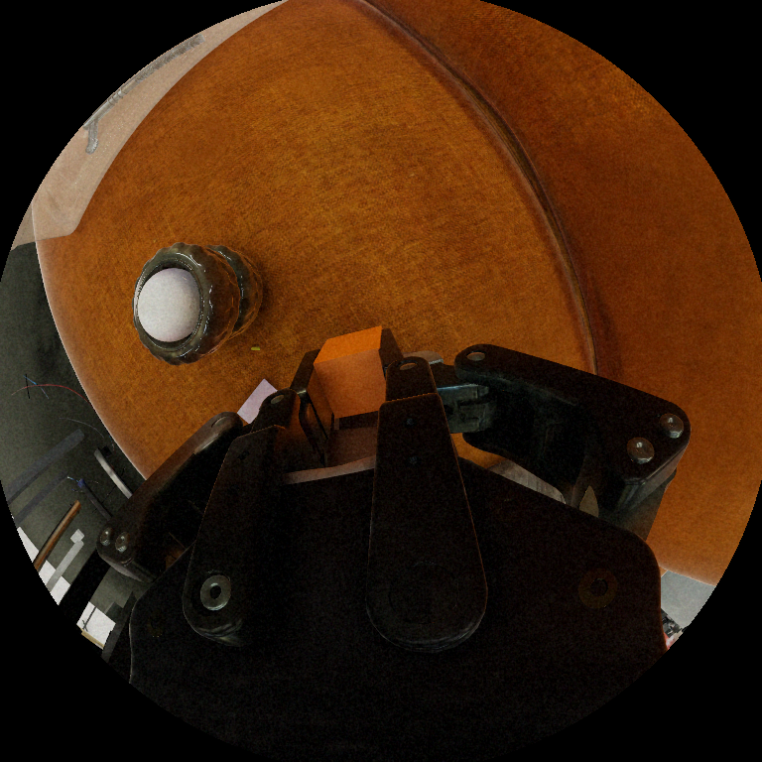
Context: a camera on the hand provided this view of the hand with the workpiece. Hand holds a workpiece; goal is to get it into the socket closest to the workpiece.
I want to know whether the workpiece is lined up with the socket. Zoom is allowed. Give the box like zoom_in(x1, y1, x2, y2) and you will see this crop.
zoom_in(300, 310, 480, 490)
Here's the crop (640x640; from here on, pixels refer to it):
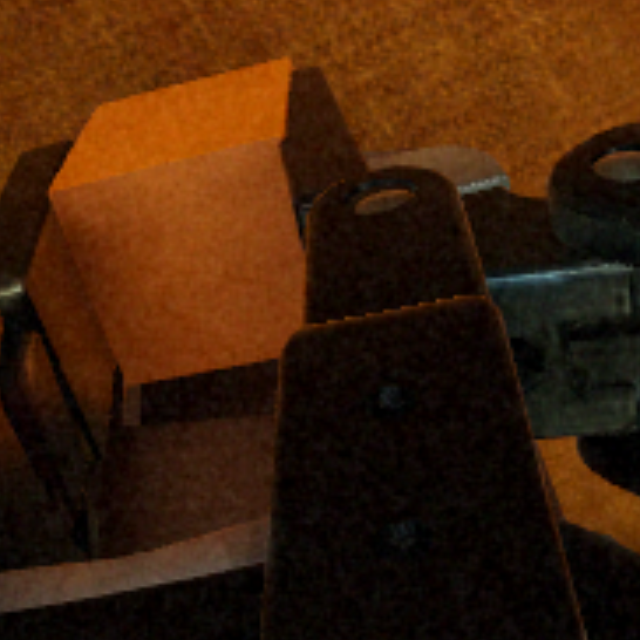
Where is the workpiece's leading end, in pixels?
[240, 306]
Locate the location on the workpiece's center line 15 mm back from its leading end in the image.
[204, 198]
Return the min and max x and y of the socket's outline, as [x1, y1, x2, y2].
[121, 252, 373, 427]
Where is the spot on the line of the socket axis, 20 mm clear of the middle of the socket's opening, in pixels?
[229, 201]
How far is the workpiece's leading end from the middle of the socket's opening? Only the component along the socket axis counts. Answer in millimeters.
6 mm
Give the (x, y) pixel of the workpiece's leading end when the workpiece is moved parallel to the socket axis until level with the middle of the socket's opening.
[242, 341]
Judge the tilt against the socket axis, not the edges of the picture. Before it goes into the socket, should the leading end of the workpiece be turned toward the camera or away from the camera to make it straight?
away
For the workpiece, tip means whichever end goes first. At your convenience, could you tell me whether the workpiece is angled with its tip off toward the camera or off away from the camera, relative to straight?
Toward
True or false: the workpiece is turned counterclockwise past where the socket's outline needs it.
False
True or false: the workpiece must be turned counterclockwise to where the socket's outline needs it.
True
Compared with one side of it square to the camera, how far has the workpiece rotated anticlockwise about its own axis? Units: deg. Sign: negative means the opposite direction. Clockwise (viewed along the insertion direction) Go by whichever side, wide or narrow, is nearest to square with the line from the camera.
-14
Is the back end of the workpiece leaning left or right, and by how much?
Left, 12°
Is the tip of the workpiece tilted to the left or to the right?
The tip is tilted to the right.
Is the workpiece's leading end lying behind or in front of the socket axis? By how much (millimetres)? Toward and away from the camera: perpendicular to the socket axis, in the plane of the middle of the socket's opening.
2 mm in front
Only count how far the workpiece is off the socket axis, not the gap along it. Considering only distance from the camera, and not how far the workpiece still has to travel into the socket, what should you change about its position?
Move it farther from the camera
